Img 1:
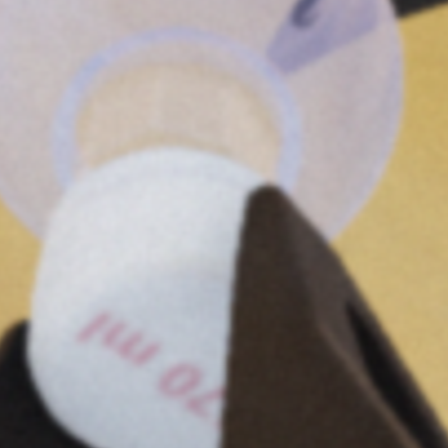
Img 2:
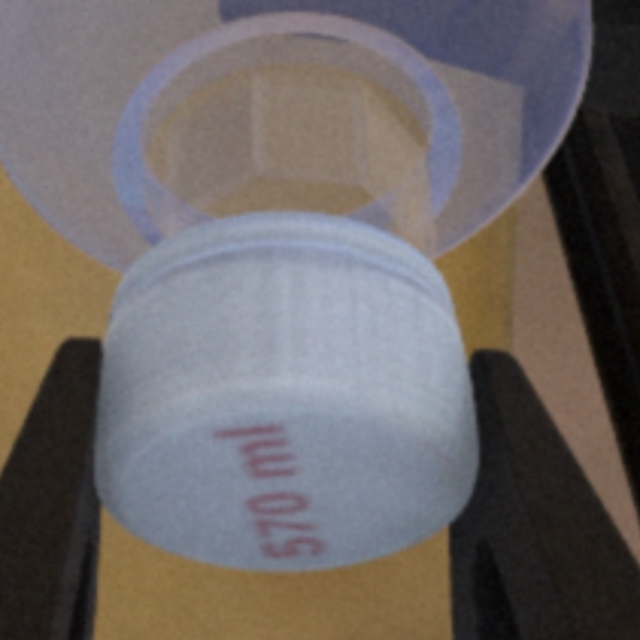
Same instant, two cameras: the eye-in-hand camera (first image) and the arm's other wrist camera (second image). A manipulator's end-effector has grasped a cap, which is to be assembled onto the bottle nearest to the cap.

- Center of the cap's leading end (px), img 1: [171, 249]
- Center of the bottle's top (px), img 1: [169, 215]
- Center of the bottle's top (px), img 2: [292, 274]
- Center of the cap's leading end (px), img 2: [281, 318]
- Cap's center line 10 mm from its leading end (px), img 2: [283, 409]
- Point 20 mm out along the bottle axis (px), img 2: [298, 441]
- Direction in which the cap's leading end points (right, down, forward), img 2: [0.00, -0.76, 0.65]
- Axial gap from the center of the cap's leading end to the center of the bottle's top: 4 mm
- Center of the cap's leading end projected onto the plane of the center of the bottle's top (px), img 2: [280, 291]
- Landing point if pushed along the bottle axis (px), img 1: [173, 231]

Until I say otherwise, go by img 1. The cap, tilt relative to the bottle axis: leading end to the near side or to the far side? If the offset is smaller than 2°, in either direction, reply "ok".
Near side

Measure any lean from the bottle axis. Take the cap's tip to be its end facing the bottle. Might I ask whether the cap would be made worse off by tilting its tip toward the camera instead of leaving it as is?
Yes

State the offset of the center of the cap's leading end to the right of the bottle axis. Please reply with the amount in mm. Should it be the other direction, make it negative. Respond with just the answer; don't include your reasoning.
1

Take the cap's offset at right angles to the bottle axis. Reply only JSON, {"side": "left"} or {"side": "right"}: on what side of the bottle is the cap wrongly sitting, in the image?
{"side": "right"}

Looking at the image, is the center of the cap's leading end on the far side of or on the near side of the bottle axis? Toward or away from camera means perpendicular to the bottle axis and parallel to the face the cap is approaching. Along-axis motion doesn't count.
Far side

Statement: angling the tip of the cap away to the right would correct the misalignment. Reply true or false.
true

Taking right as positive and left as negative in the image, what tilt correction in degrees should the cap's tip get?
6°

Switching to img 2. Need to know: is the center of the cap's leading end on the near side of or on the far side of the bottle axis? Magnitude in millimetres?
2 mm to the far side

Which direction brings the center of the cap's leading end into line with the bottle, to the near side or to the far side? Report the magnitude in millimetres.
2 mm to the near side
